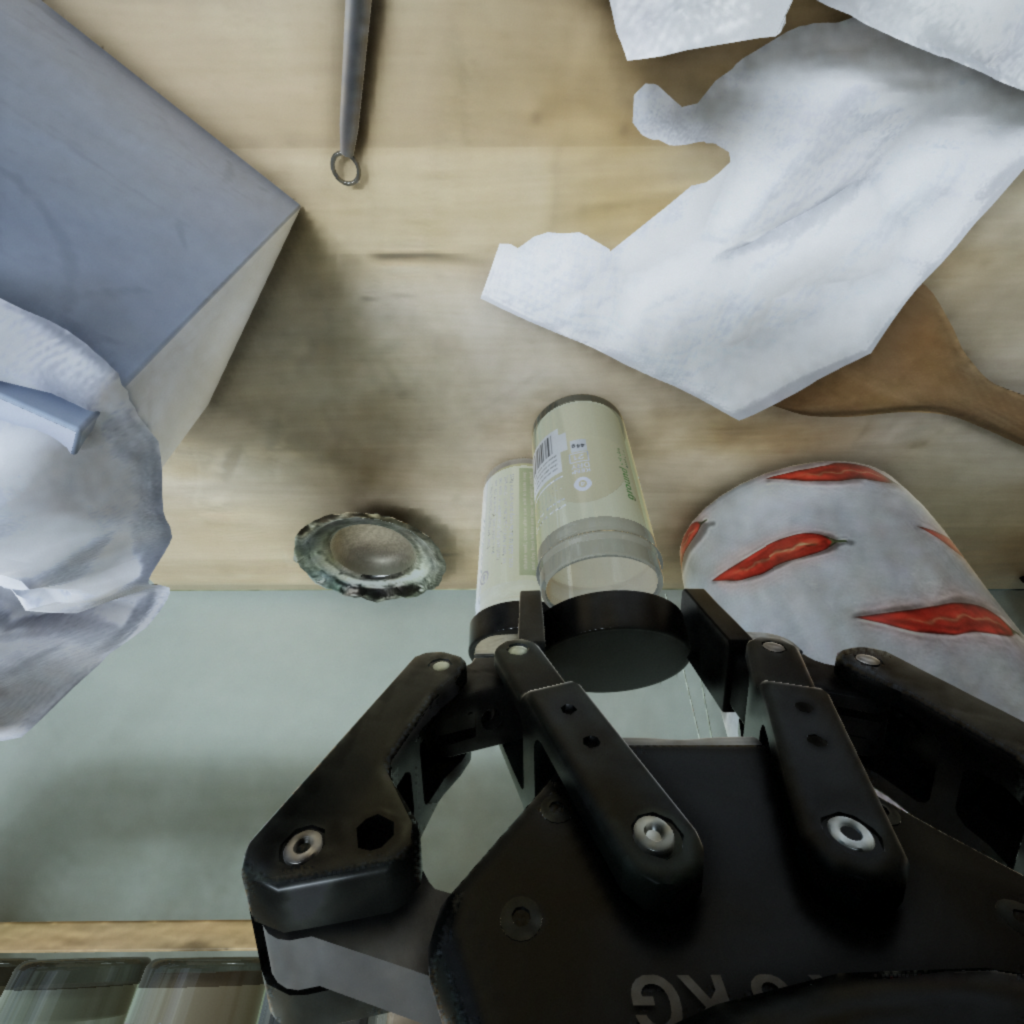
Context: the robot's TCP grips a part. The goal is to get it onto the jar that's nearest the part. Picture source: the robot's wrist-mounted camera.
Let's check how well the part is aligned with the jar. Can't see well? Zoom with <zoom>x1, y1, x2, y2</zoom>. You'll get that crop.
<zoom>490, 480, 770, 760</zoom>
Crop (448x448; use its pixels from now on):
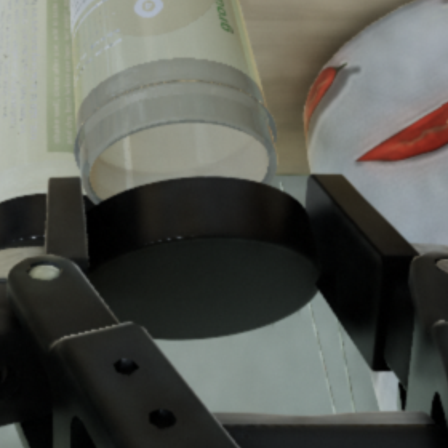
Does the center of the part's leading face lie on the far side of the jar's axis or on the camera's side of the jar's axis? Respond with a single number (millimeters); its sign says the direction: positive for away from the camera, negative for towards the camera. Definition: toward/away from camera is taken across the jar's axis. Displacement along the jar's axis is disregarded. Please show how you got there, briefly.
Leading end at (187, 239), jar at (178, 177)
Gap along the axis ≈ 18.3 mm
Pushed straight on, it lands at (176, 168)
Its miss has a component of 8.7 px towards the camera
Scale that way ≈ 2.27 px/mm
Offset = 8.7 / 2.27 = 3.8 mm
Answer: -3.8
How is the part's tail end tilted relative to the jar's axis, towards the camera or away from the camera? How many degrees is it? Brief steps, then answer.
If it were straight, the part would be seen about 63° from end-on
It's seen about 63° from end-on
Its tail end leans 63 - 63 = 0°
Answer: 0°
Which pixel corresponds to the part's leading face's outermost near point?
(177, 177)
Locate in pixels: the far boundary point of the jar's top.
(185, 225)
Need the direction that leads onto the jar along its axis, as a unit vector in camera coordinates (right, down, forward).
[0.00, -0.74, 0.67]
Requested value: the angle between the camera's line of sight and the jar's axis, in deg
58
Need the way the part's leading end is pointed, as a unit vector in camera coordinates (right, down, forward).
[-0.01, -0.75, 0.66]
